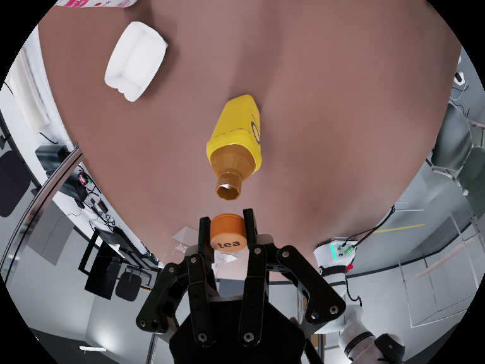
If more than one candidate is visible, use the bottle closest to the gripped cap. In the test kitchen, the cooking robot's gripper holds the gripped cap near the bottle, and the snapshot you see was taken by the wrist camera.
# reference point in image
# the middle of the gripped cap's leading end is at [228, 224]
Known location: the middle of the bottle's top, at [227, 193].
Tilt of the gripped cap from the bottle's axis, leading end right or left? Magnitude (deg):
Left, 7.3°
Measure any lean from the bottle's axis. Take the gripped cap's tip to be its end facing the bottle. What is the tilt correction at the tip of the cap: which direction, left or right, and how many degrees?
Right, 7.3°
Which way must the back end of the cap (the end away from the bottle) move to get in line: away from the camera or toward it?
Away from the camera
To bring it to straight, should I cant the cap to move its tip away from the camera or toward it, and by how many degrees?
Tip toward the camera, 6.7°
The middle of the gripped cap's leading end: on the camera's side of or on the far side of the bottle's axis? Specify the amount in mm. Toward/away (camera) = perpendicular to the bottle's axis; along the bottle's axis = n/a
0 mm
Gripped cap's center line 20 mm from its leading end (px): [228, 243]
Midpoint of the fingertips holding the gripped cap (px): [228, 219]
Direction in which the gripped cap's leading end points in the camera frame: [-0.08, -0.63, 0.77]
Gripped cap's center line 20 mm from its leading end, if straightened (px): [225, 244]
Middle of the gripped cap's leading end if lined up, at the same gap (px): [222, 223]
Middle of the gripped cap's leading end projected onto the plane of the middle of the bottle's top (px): [232, 194]
